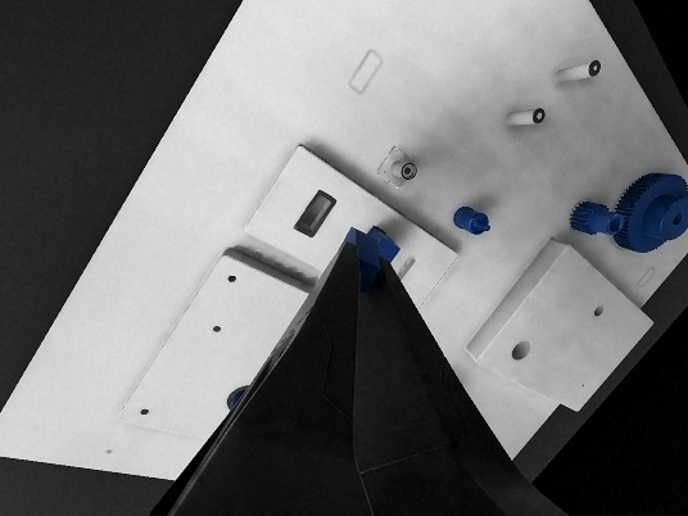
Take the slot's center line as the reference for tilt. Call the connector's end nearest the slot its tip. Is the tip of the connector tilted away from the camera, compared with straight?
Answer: Yes
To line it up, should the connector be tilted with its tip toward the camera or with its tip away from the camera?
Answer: Tilt it 4° with its tip toward the camera.
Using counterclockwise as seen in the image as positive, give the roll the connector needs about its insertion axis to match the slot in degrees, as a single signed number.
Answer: -5
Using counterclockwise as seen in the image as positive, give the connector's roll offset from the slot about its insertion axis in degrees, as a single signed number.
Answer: 5
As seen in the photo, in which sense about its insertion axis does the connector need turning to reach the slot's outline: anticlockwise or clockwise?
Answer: clockwise
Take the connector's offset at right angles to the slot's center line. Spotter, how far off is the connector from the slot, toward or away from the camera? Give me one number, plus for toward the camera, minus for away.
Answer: -10.1 mm
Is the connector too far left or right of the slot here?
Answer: right
